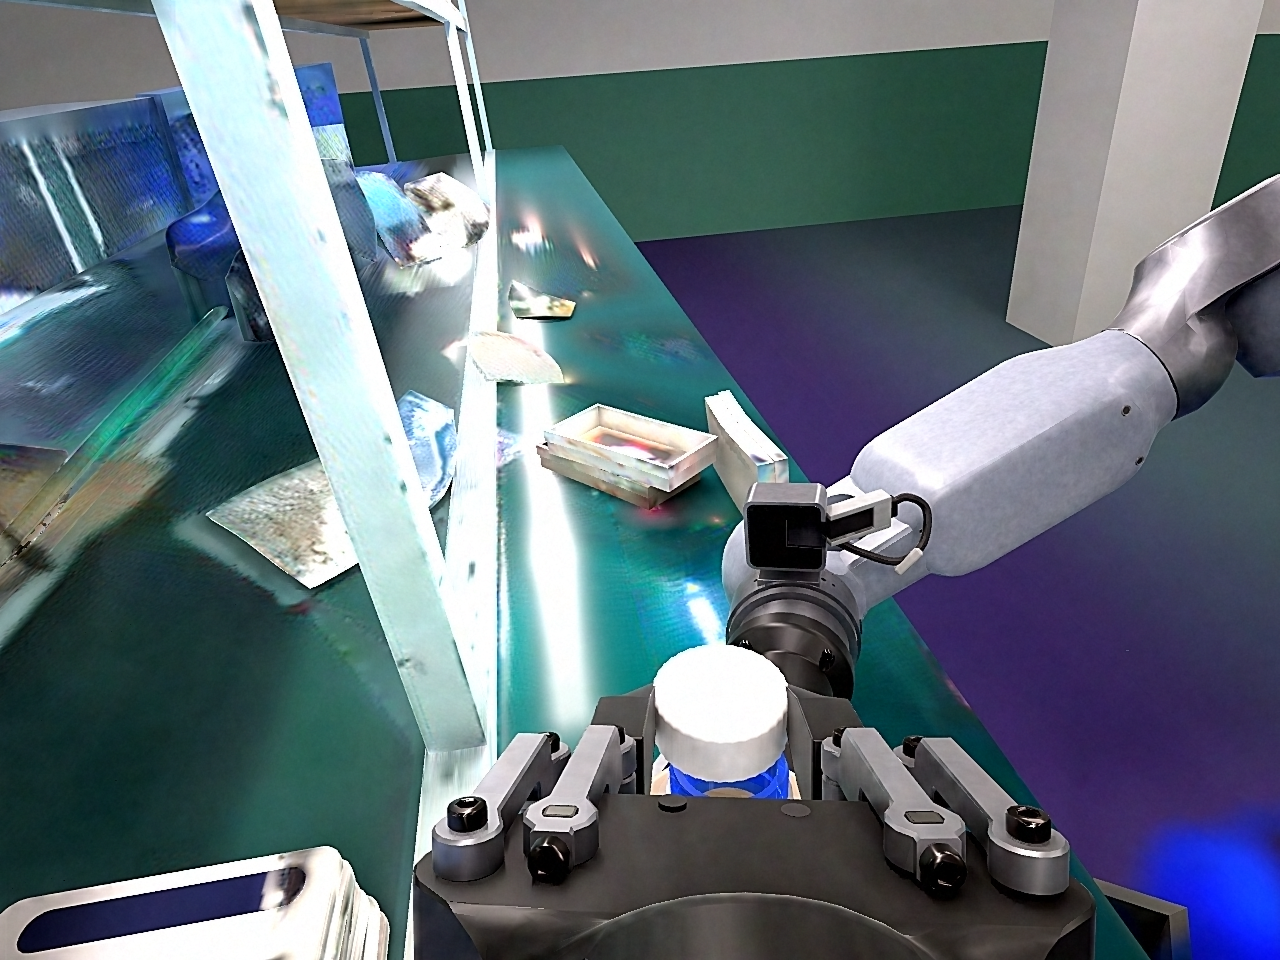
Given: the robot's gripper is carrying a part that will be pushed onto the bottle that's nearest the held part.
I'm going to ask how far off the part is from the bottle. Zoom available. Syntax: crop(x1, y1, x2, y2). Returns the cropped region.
crop(610, 670, 820, 880)
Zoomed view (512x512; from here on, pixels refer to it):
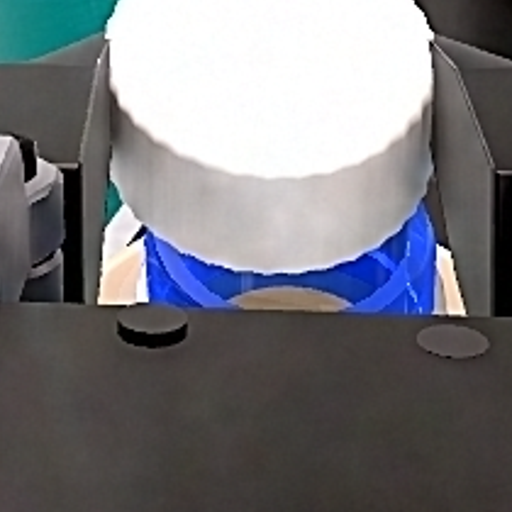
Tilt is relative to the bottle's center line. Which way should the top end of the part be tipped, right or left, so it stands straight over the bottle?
It should be tipped left.
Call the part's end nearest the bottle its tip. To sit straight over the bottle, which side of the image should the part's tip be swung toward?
Right
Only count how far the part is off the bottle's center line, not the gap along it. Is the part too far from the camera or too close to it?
Too far from the camera, by 9 mm.
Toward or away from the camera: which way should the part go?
Toward the camera
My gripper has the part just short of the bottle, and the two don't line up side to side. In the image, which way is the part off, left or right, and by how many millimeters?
Left, 2 mm
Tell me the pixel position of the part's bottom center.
(267, 143)
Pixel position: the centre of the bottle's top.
(289, 219)
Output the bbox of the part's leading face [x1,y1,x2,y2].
[104, 29, 432, 275]
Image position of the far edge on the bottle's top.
(286, 118)
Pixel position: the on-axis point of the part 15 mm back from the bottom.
(269, 44)
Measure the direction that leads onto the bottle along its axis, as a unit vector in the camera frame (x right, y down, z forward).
[0.06, 0.88, 0.47]
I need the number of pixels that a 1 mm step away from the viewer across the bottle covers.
7.1
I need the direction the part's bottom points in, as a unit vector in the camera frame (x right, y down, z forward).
[0.04, 0.87, 0.48]
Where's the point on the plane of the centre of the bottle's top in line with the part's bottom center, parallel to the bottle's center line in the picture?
(267, 160)
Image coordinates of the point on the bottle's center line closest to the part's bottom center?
(288, 203)
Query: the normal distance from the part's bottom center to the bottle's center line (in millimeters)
9 mm
